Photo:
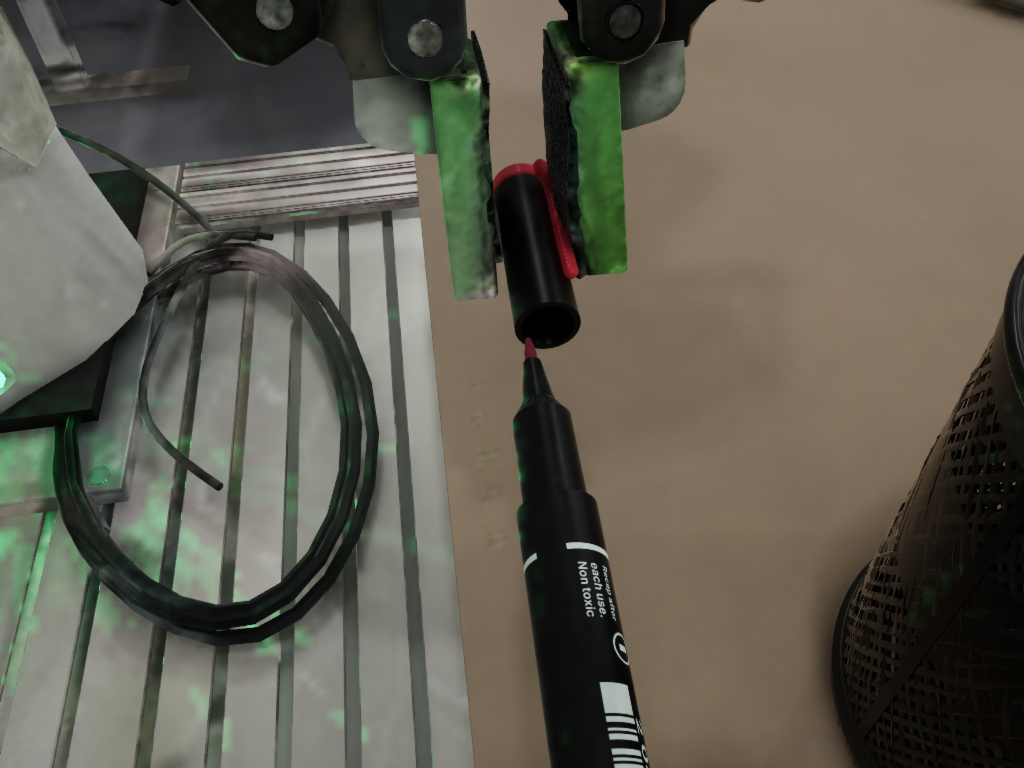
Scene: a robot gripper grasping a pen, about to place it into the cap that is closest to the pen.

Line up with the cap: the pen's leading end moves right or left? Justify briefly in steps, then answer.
Leading end at (527, 338), cap at (547, 326)
Gap along the axis ≈ 5.8 mm
Pushed straight in, it lands at (523, 311)
Its miss has a component of 21.5 px left
Scale that way ≈ 6.27 px/mm
Offset = 21.5 / 6.27 = 3.4 mm
=> Right
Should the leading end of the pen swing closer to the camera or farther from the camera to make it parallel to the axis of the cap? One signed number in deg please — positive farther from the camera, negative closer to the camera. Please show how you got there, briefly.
If it were straight, the pen would be seen about 47° from end-on
It's seen about 48° from end-on
Its rear end leans 48 - 47 = 1° farther from the camera, so its leading end points closer to the camera
=> 1
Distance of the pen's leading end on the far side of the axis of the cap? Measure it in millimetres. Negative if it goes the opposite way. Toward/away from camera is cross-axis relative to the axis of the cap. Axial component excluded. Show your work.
Leading end at (527, 338), cap at (547, 326)
Gap along the axis ≈ 5.8 mm
Pushed straight in, it lands at (523, 311)
Its miss has a component of 19.1 px closer to the camera
Scale that way ≈ 4.36 px/mm
Offset = 19.1 / 4.36 = 4.4 mm
=> -4.4
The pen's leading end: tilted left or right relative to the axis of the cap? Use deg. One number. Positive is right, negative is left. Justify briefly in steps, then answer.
Leading end at (527, 338)
50 mm back along its center line: (580, 648)
If it were straight, that would be at (583, 644)
The difference has a component of 4.2 px left
At about 8.46 px/mm, that's 4.2 / 8.46 = 0.5 mm
Its rear end leans asin(0.5 / 50) = 1° that way, so its leading end points right
=> 1
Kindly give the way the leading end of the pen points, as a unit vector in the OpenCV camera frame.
[-0.11, -0.77, 0.63]
